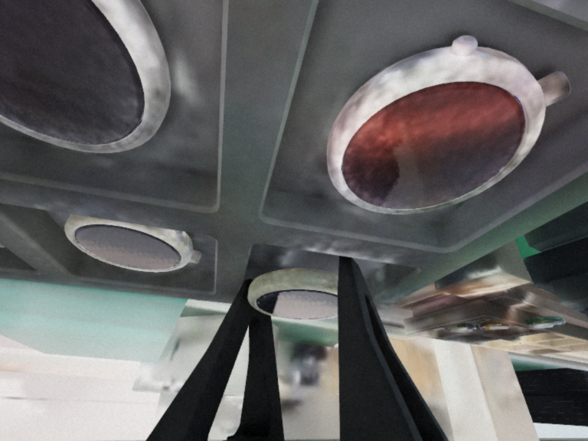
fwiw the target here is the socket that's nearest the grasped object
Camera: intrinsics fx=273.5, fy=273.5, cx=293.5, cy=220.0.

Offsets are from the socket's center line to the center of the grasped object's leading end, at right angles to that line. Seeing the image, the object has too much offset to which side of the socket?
The left
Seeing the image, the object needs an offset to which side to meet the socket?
The right
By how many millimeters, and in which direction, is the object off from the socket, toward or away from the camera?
3.3 mm toward the camera
